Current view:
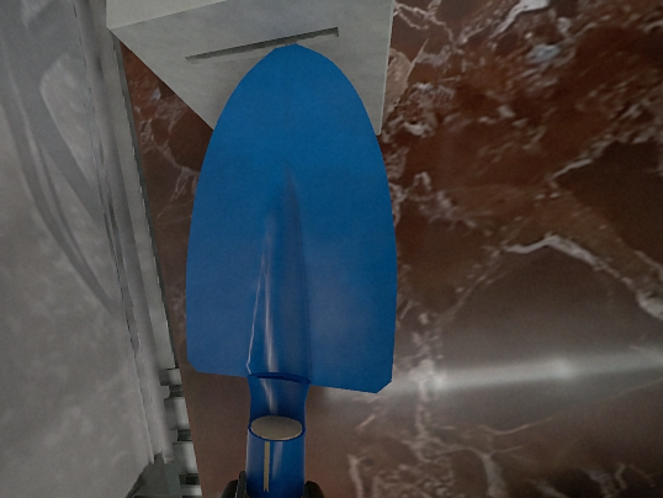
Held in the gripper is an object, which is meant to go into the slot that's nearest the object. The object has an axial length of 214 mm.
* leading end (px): (285, 47)
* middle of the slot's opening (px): (258, 49)
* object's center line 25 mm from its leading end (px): (284, 139)
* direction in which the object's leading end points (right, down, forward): [0.02, -1.00, -0.05]
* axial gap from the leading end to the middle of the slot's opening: 2 mm
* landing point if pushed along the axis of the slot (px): (286, 41)
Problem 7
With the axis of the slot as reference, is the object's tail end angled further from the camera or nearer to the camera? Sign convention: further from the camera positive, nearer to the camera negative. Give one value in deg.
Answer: -2
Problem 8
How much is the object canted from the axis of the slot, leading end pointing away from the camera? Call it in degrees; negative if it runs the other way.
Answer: 2
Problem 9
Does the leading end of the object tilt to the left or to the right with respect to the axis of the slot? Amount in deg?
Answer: 1° left
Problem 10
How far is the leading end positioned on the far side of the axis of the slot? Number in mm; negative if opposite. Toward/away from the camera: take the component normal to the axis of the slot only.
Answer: -4
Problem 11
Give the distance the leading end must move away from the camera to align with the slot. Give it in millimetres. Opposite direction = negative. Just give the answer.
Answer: 4
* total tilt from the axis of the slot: 2°
